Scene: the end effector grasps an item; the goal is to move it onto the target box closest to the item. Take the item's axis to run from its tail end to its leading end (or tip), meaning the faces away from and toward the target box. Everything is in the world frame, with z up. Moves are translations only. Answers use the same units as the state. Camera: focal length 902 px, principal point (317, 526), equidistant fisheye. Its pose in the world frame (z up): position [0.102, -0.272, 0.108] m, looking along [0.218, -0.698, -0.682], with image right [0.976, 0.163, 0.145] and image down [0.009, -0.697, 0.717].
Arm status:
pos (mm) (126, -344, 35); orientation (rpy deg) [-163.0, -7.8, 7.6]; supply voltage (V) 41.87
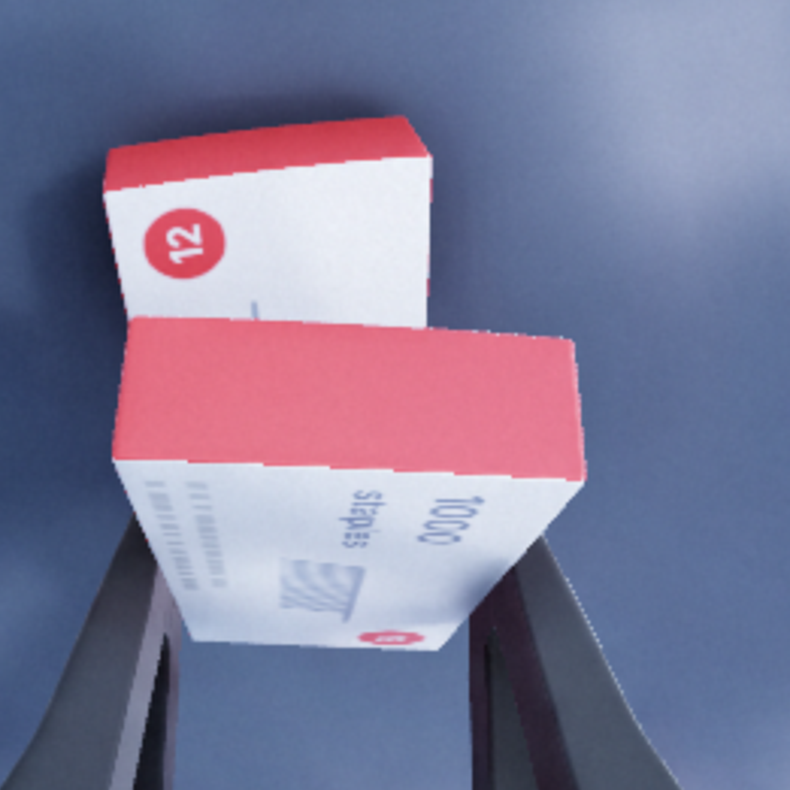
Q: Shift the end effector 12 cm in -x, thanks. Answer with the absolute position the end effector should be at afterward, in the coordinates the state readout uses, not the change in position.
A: (6, -344, 35)
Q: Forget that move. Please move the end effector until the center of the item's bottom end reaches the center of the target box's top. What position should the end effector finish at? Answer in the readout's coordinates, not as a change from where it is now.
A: (124, -348, 18)
